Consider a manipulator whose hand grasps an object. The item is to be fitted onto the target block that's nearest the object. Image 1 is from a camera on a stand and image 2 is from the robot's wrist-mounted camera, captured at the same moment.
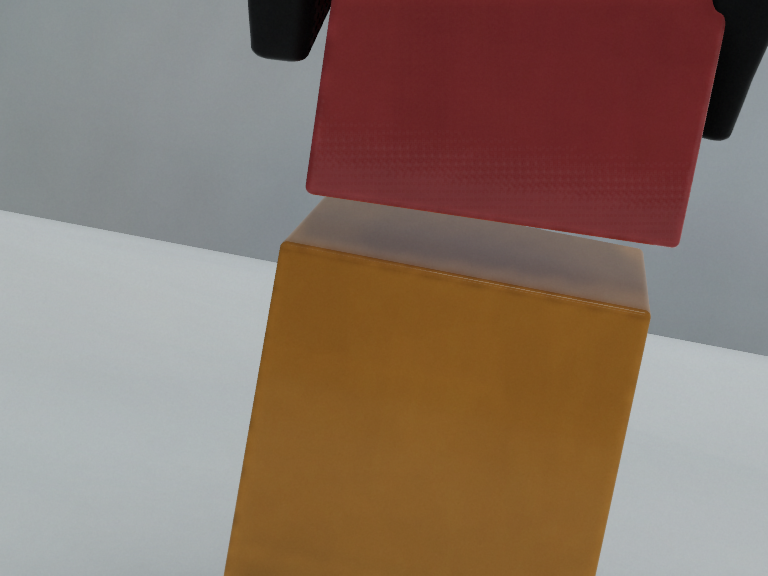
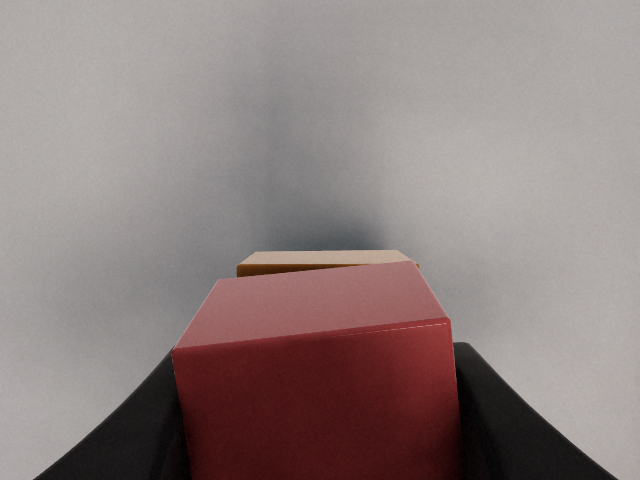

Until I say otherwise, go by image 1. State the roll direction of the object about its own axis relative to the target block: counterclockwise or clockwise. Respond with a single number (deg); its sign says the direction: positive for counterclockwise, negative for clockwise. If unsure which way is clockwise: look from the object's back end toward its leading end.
7

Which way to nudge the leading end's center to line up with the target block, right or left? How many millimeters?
0 mm

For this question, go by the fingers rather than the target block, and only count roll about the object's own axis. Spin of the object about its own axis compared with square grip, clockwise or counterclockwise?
Counterclockwise

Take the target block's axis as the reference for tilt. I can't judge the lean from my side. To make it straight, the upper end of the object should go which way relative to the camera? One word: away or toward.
away

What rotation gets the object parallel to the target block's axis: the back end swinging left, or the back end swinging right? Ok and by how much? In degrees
Right, 1°

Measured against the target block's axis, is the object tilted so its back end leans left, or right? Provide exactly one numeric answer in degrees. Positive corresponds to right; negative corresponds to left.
-1
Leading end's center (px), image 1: (486, 172)
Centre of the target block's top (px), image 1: (476, 244)
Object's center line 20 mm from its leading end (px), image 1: (516, 1)
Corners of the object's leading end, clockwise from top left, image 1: (319, 103), (638, 151), (679, 252), (304, 196)
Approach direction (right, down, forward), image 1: [-0.17, 0.96, 0.21]
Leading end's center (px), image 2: (326, 362)
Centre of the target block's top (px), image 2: (328, 354)
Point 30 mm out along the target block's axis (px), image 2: (330, 395)
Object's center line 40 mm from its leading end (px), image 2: (327, 461)
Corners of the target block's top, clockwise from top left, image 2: (234, 263), (421, 262), (420, 444), (237, 445)
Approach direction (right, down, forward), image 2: [0.00, -0.06, 1.00]
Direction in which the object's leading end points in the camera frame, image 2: [0.01, -0.18, 0.98]
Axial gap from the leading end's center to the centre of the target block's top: 8 mm
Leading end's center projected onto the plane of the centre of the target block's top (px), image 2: (326, 353)
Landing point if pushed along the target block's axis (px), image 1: (472, 243)
